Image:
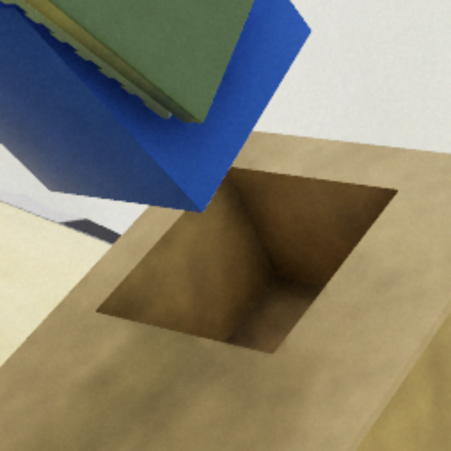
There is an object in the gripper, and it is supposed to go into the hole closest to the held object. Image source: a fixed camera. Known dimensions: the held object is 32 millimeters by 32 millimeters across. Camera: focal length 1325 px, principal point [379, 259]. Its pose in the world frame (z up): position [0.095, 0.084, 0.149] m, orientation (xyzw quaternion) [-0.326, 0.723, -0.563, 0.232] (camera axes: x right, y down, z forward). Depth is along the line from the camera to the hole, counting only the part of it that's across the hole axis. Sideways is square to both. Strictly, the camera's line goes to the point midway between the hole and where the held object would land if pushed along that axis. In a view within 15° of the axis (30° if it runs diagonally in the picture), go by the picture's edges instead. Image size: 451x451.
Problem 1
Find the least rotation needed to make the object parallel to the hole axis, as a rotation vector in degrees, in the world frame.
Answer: [14, 0, 1]
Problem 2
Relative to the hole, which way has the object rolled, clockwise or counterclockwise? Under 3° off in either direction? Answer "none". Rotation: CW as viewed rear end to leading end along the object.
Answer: none
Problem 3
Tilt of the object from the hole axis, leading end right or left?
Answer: Right
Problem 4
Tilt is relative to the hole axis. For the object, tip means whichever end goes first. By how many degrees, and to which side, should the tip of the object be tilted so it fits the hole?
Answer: 12° to the left
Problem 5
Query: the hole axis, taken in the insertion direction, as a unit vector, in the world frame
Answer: [0.08, -0.51, -0.86]
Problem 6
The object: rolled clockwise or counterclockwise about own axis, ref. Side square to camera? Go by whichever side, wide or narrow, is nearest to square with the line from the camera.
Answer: Counterclockwise
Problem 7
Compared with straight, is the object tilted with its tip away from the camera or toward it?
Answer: It's tilted with its tip away from the camera.
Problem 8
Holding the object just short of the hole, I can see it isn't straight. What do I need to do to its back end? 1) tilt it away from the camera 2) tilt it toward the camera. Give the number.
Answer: 1
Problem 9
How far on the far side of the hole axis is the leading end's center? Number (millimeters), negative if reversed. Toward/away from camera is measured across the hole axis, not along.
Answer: 0
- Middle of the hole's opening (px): [246, 250]
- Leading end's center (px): [179, 112]
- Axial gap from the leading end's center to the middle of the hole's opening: 27 mm
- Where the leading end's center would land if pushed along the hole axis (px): [246, 250]
